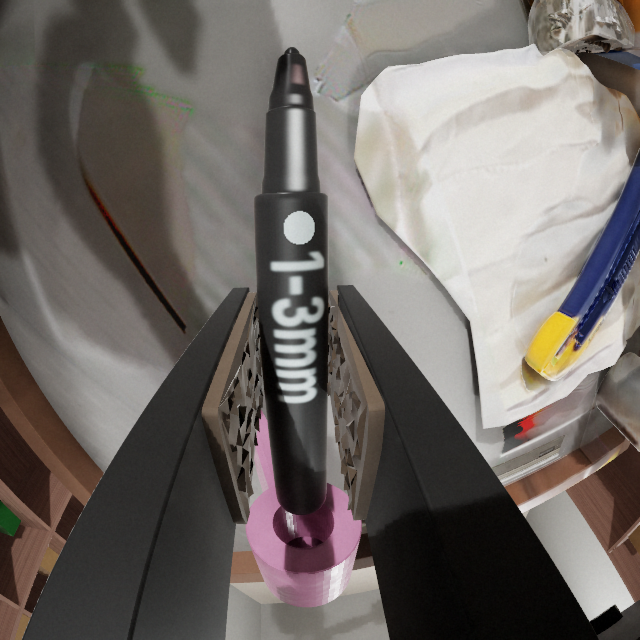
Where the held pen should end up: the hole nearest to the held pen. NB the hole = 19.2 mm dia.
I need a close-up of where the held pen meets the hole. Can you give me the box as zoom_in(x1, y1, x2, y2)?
zoom_in(200, 310, 470, 580)
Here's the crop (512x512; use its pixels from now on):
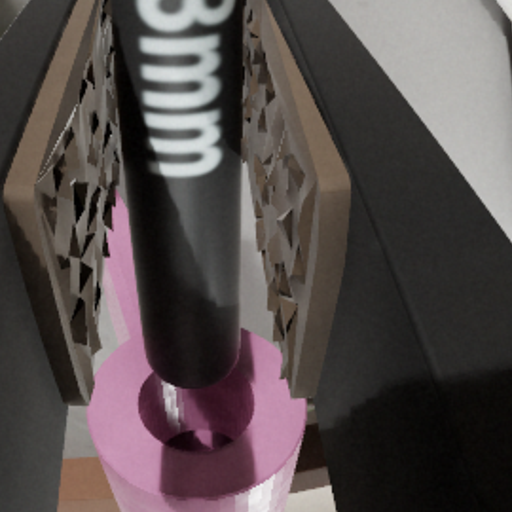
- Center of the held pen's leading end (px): (192, 358)
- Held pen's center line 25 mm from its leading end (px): (186, 249)
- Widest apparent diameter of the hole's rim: 117 px
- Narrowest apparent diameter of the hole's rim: 95 px
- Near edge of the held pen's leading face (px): (195, 392)
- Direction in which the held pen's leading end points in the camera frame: [0.00, 0.95, 0.31]
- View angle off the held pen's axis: 40°
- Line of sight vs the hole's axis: 29°
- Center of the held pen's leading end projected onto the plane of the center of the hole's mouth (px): (193, 366)
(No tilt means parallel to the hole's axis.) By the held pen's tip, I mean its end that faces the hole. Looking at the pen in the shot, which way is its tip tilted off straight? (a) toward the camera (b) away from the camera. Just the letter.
a
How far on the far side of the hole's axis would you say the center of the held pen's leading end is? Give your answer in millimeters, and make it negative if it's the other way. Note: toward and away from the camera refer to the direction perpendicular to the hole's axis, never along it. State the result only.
7.5
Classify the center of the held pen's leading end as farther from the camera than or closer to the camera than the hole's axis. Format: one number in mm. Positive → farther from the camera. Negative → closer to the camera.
7.5
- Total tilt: 6°
